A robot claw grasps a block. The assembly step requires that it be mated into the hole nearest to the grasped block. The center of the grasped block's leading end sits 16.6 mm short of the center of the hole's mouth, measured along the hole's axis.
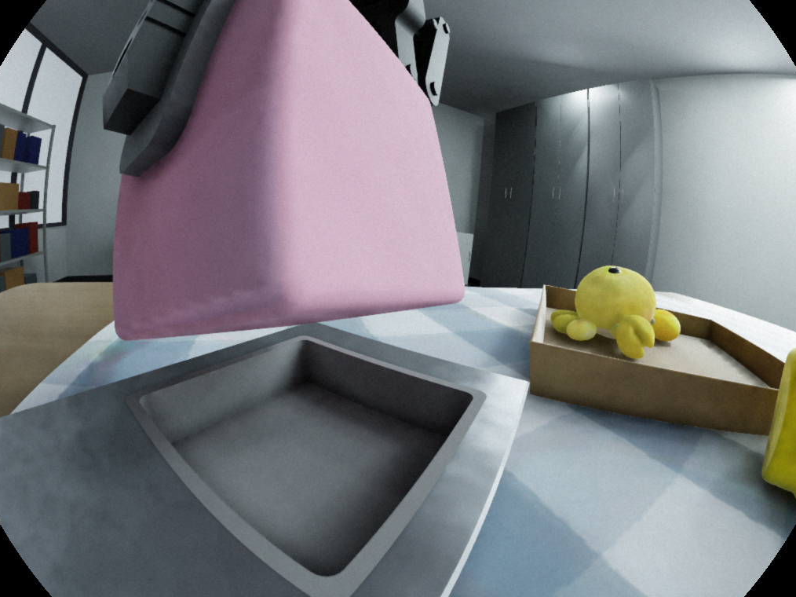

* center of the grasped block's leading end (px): (290, 323)
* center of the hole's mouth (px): (307, 406)
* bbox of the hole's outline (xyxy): [136, 338, 475, 584]
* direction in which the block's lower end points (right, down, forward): [0.13, 0.99, -0.07]
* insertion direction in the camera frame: [-0.09, 0.97, 0.22]
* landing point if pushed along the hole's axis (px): (293, 406)
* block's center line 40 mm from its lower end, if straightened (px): (310, 86)
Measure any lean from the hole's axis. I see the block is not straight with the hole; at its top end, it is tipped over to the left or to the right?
It is tipped to the left.
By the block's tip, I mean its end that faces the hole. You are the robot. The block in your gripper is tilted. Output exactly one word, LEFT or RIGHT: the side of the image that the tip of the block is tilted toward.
RIGHT
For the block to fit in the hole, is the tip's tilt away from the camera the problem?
No
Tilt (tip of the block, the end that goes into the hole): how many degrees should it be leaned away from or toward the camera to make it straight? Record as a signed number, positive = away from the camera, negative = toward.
20°
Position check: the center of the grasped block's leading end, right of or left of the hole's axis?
left
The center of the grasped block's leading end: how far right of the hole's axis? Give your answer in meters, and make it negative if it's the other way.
-0.0027
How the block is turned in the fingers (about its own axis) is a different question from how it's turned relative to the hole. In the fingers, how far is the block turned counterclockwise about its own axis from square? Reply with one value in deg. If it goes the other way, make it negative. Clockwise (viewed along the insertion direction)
1
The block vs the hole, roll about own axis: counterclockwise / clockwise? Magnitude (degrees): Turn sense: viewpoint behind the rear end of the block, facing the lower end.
counterclockwise, 3 degrees
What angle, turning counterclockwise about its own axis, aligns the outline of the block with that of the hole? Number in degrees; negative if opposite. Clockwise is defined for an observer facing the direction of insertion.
-3
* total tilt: 21 degrees
